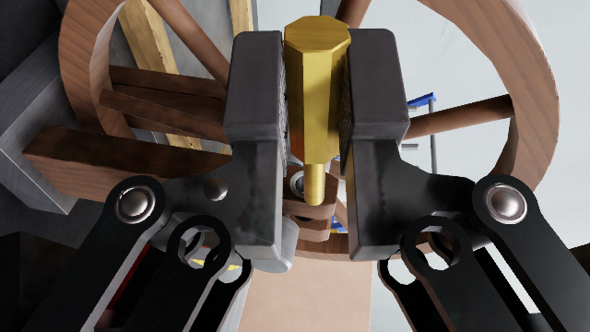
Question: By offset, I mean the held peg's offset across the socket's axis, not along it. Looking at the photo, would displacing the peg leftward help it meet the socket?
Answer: Yes
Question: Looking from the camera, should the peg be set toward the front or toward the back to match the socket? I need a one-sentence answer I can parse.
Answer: It should be set toward the back.
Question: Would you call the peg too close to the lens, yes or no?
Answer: Yes
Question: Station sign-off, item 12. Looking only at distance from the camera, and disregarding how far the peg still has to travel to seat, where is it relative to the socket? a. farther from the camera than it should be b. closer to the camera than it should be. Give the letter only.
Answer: b
